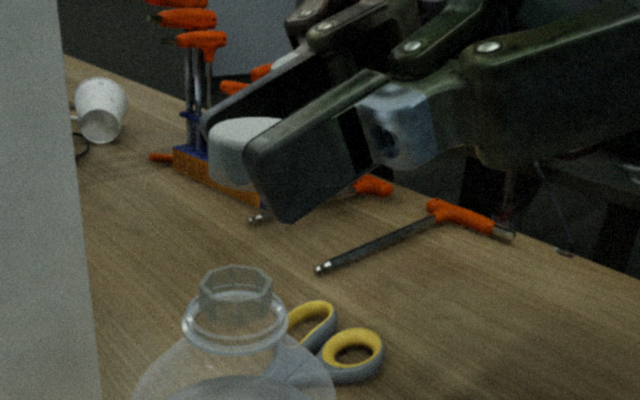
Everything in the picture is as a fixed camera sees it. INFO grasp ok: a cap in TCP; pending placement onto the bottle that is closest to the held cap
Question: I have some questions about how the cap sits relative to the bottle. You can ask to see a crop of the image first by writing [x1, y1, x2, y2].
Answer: [80, 110, 350, 380]
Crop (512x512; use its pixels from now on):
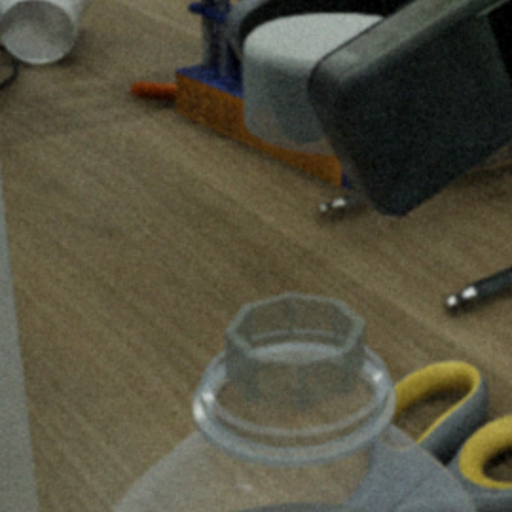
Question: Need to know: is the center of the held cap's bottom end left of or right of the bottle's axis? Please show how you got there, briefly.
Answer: Lower end at x=340, y=118, bottle at x=296, y=326
Gap along the axis ≈ 32.6 mm
Pushed straight on, it lands at x=336, y=329
Its miss has a component of 40.0 px right
Scale that way ≈ 6.95 px/mm
Offset = 40.0 / 6.95 = 5.8 mm
Final answer: right
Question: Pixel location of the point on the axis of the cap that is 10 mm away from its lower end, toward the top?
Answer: x=341, y=46
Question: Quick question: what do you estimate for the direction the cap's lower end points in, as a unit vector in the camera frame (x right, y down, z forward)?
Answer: [-0.06, 0.92, 0.40]
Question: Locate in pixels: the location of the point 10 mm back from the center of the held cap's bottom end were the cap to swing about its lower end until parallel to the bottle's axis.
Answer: x=342, y=46
